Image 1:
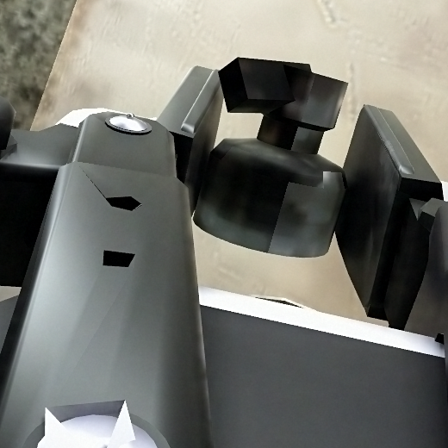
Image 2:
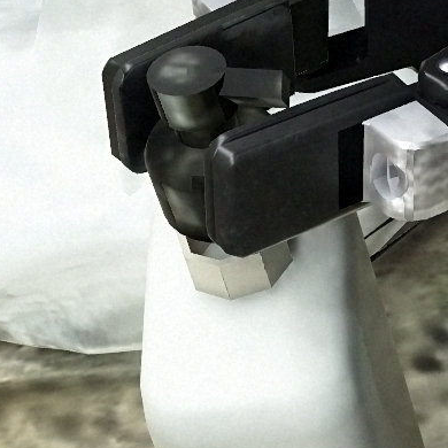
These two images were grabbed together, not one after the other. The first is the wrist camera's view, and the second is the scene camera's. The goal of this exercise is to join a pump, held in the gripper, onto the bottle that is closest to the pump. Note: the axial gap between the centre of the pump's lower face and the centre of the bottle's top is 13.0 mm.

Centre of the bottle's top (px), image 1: [287, 316]
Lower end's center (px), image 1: [260, 236]
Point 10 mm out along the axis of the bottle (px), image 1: [302, 265]
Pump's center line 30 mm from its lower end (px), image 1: [309, 73]
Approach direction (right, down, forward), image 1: [-0.27, 0.94, 0.20]
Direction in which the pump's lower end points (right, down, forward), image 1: [-0.28, 0.94, 0.18]
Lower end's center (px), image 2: [232, 199]
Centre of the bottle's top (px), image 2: [227, 227]
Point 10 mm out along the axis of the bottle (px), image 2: [214, 187]
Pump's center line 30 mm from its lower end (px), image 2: [186, 72]
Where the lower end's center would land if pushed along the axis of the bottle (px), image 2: [250, 252]
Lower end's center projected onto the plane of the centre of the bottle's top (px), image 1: [241, 302]

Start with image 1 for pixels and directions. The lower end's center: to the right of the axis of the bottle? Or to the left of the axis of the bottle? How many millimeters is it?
Left, 8.8 mm

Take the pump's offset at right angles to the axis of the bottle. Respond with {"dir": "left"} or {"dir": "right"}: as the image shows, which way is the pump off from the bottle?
{"dir": "left"}

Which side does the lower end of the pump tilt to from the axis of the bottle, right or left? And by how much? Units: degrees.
0°

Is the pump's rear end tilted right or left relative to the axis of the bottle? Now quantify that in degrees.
0°

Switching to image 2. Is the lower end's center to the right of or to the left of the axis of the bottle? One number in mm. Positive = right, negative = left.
2.4

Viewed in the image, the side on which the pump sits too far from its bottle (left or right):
Right

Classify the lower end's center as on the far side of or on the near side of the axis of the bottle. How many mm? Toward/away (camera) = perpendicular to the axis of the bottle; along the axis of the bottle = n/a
Near side, 8.5 mm

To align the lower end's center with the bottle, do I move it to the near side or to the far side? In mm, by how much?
Far side, 8.5 mm
